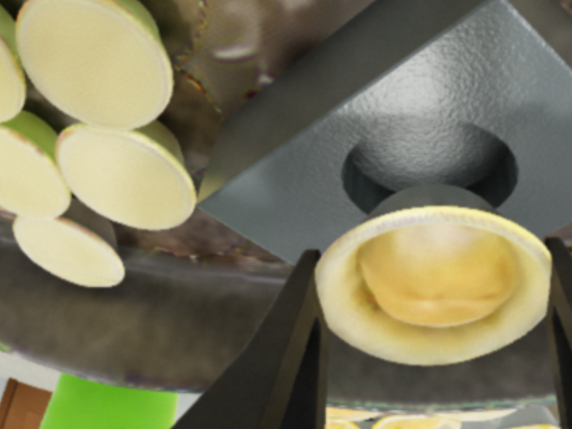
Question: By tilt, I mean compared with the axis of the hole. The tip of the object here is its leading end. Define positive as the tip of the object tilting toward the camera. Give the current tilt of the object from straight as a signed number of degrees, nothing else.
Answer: -9
